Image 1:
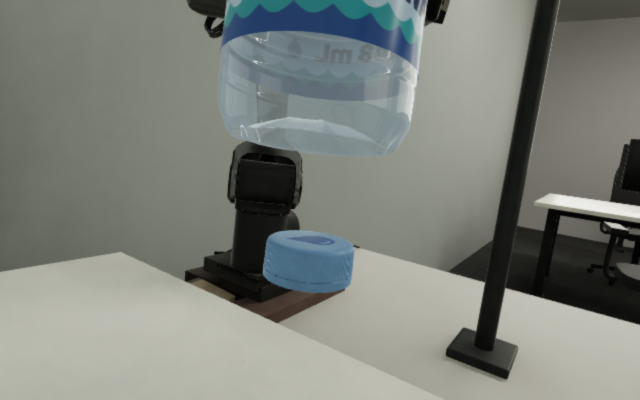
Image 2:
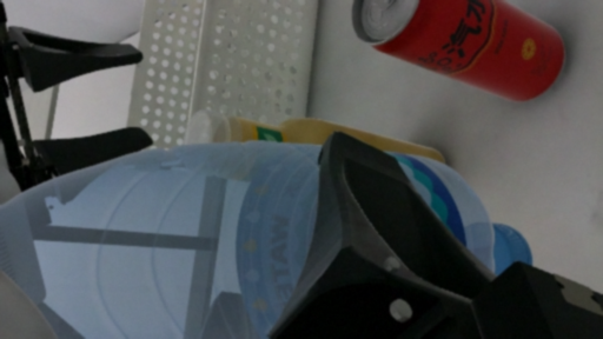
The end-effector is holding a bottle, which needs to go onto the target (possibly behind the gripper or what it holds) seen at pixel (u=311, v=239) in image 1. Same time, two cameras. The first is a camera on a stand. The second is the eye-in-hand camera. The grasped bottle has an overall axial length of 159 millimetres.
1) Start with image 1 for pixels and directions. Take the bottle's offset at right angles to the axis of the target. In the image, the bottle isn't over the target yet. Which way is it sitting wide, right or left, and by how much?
Left, 3.9 mm

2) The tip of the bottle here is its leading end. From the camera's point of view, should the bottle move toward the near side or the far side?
Toward the far side.

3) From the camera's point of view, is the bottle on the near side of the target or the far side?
The near side.

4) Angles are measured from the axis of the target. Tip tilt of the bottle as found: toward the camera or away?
As found, the tip is tilted 8° toward the camera.

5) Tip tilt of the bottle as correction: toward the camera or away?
As correction, the tip should be tilted 8° away from the camera.
